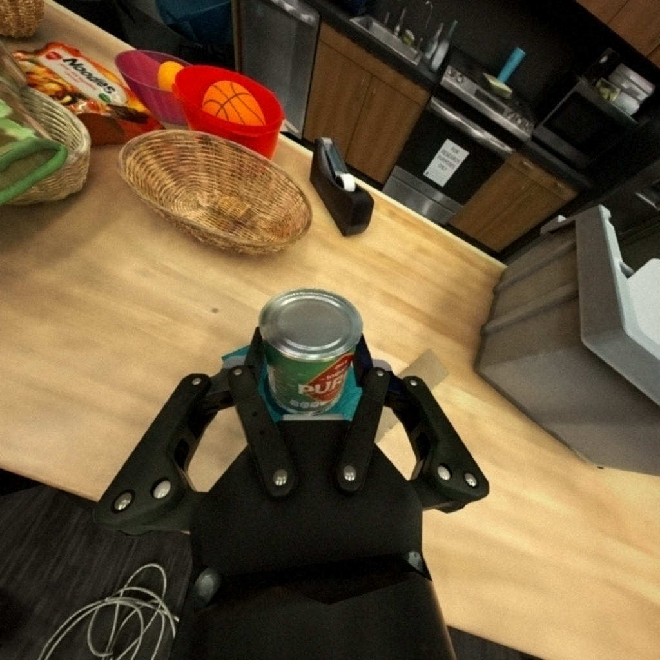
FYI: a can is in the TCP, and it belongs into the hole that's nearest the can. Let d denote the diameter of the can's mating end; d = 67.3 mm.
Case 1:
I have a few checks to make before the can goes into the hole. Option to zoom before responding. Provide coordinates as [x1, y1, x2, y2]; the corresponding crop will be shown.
[210, 290, 390, 470]
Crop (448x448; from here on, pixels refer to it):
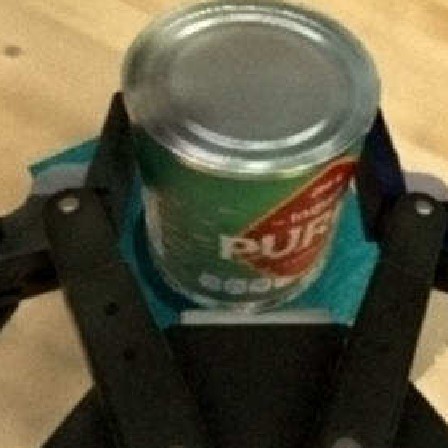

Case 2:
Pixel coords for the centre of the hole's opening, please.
(225, 228)

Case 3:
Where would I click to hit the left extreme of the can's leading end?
(146, 224)

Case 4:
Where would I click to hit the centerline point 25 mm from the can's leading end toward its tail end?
(245, 181)

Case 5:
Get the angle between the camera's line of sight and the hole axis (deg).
13.8

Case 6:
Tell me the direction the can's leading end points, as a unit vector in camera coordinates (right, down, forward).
[-0.12, 0.70, 0.71]

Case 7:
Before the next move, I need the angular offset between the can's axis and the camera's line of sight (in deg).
31.2

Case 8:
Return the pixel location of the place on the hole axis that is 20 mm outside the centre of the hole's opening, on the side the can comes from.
(235, 218)

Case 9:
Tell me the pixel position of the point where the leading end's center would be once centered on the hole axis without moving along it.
(232, 221)

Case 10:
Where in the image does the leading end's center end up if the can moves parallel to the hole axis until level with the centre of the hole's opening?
(234, 228)

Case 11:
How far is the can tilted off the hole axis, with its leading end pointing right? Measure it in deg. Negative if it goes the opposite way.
+9.0

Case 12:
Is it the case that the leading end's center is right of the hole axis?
Yes

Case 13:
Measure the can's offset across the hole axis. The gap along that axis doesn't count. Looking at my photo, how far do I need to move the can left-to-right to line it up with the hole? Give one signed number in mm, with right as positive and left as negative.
-3.6 mm

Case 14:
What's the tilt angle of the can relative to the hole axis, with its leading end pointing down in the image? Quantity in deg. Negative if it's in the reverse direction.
+20.1

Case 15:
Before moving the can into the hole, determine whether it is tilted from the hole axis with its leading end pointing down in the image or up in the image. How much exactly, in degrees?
20.1 degrees down
